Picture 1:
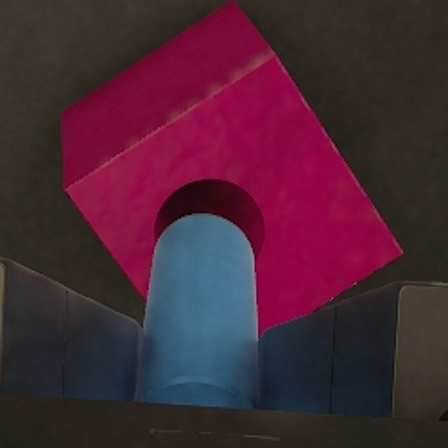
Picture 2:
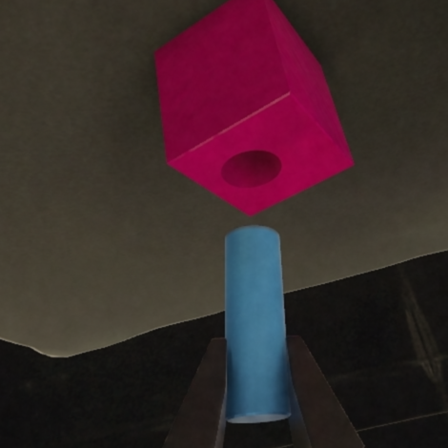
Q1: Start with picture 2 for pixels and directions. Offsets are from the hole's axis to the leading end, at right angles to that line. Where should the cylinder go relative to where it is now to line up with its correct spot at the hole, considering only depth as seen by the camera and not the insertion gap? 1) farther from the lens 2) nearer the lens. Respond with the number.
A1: 1

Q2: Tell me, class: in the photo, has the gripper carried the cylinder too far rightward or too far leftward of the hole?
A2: It has carried it too far leftward.

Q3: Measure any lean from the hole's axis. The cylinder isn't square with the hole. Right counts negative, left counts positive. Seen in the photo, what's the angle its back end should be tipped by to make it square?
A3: -8°

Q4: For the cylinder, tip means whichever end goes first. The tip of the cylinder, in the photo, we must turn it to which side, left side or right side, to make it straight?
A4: left
